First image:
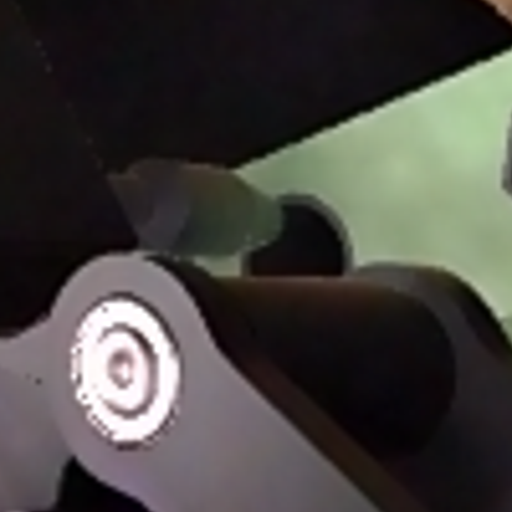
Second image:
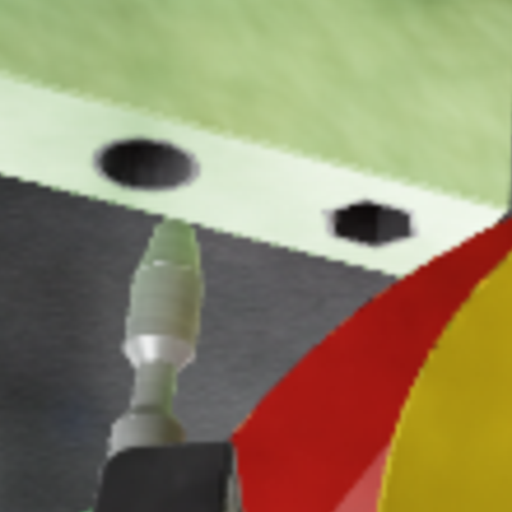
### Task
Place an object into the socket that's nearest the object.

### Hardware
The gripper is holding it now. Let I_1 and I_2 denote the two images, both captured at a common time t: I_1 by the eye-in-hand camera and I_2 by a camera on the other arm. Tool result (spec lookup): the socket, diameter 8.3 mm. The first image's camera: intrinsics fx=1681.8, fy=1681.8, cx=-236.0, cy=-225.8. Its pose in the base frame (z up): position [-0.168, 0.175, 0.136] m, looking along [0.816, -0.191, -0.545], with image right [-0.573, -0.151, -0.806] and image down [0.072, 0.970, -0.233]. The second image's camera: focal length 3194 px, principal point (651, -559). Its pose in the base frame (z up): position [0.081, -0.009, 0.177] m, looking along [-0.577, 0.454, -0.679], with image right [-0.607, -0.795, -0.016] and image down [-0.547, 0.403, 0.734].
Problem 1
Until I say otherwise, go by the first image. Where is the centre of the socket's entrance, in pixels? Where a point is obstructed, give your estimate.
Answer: (295, 263)

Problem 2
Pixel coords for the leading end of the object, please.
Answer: (267, 219)

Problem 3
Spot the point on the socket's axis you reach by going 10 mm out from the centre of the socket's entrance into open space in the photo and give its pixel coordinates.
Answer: (202, 252)

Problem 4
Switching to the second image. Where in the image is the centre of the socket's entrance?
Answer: (146, 165)

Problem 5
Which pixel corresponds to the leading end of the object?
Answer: (175, 226)

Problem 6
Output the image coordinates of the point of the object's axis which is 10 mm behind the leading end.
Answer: (161, 332)

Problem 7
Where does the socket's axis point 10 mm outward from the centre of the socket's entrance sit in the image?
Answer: (131, 268)

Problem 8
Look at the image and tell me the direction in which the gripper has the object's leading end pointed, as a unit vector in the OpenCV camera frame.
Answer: [0.02, -0.74, 0.67]

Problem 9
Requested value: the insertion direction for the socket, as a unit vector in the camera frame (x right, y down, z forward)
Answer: [0.02, -0.73, 0.68]

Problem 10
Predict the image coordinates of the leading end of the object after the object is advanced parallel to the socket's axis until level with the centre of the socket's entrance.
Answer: (183, 164)

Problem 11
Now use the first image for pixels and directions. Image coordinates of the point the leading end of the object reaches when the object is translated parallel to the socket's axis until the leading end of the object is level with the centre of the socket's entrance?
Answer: (322, 227)

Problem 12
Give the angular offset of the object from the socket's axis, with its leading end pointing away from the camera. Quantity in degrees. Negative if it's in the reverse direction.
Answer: 0

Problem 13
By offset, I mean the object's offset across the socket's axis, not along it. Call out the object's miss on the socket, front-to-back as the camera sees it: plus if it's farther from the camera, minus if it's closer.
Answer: -2.1 mm

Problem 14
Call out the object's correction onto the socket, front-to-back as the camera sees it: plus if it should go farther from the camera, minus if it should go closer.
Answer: +2.1 mm

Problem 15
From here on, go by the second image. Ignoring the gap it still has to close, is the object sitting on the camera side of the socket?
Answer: Yes
